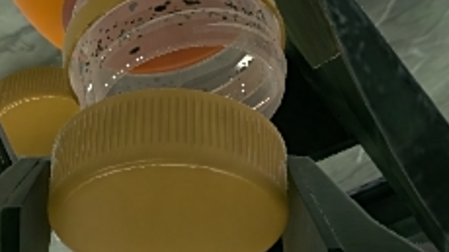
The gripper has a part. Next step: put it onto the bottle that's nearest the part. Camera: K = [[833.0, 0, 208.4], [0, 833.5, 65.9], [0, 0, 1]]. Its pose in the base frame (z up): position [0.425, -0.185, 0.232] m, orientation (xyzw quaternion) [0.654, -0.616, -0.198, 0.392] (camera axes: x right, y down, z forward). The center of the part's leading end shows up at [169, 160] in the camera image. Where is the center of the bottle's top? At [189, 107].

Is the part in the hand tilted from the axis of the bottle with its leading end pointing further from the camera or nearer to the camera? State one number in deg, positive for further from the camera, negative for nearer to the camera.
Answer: 3

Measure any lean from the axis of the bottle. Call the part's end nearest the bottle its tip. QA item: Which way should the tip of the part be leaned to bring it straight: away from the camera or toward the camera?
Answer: The tip should be leaned 3° toward the camera.

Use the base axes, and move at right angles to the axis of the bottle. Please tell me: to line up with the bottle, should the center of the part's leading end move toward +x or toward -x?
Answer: +x

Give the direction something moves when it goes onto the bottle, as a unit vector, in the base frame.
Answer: [0.00, 0.00, -1.00]

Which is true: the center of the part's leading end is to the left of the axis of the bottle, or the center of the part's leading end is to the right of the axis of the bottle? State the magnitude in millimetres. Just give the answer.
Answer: 6 mm left

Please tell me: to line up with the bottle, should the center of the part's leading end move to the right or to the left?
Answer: right

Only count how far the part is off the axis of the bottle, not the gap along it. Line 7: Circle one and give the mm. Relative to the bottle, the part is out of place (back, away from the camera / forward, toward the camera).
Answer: Back, away from the camera, 6 mm

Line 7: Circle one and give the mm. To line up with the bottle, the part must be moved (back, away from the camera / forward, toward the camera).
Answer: Forward, toward the camera, 6 mm

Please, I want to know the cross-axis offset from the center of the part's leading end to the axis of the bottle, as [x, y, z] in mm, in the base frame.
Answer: [7.6, -3.6, 0.0]

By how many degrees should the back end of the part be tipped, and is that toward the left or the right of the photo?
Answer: 12°, toward the right.

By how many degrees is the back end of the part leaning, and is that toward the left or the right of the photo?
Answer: 12°, toward the left.

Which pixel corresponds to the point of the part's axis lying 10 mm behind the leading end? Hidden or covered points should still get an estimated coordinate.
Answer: [169, 210]

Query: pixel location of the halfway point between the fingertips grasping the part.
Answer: [170, 152]

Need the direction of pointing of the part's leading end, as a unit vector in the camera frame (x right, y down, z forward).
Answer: [-0.02, -0.76, 0.65]

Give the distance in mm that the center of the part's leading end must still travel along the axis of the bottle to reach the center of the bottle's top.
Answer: 5 mm

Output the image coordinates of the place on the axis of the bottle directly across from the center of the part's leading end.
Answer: [196, 132]

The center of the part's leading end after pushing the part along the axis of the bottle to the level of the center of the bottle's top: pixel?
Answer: [163, 134]
